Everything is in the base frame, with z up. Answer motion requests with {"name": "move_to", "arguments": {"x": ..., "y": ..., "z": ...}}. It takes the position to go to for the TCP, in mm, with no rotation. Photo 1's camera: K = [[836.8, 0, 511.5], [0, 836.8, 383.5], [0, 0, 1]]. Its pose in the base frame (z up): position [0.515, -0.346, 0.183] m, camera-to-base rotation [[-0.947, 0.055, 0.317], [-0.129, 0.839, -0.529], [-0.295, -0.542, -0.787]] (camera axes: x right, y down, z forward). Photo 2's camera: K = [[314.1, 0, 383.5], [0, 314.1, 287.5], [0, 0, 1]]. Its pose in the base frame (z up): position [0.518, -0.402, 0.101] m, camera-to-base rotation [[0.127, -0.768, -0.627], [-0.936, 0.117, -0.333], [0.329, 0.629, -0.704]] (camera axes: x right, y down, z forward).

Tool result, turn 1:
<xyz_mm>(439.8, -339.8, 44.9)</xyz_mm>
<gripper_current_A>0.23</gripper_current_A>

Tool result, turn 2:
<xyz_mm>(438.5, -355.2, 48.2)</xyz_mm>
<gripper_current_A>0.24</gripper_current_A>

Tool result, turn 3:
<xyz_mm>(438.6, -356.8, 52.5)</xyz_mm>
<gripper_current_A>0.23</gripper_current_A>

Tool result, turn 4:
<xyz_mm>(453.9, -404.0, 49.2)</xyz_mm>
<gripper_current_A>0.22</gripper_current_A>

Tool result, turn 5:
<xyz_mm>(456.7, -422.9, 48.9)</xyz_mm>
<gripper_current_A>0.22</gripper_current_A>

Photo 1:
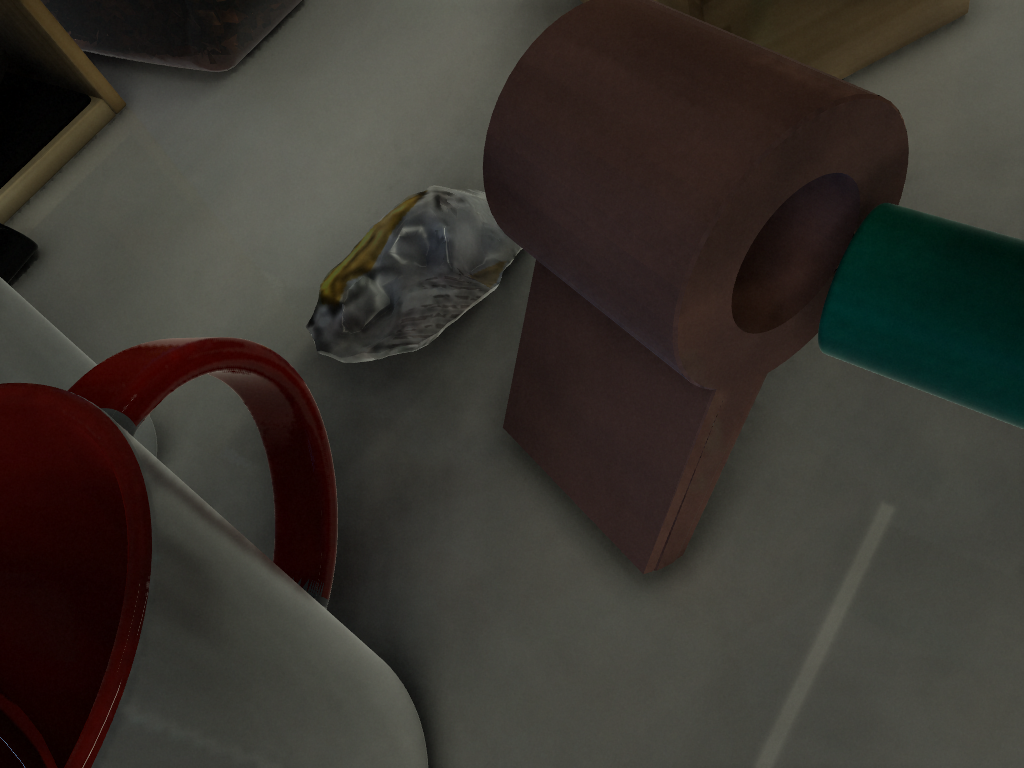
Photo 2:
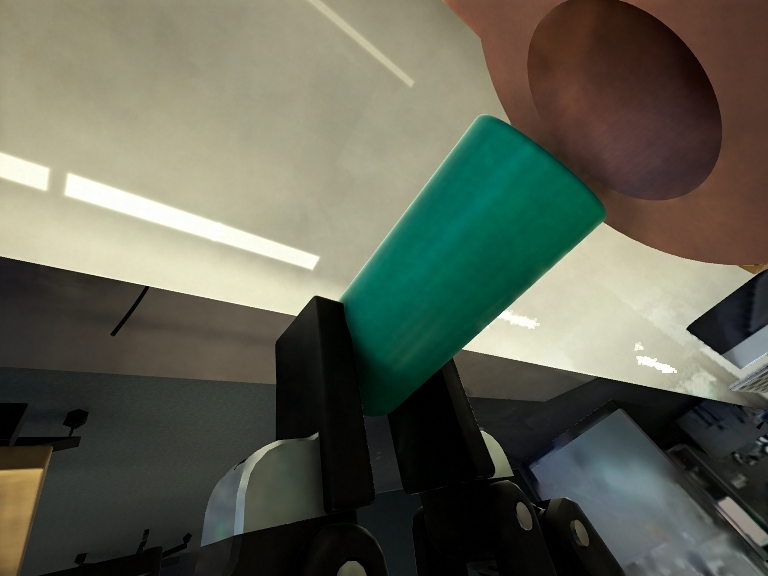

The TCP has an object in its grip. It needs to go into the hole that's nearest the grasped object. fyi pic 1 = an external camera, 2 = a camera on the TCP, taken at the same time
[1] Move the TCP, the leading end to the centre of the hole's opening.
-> {"name": "move_to", "arguments": {"x": 465.8, "y": -424.0, "z": 54.8}}
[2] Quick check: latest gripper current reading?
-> 0.22 A
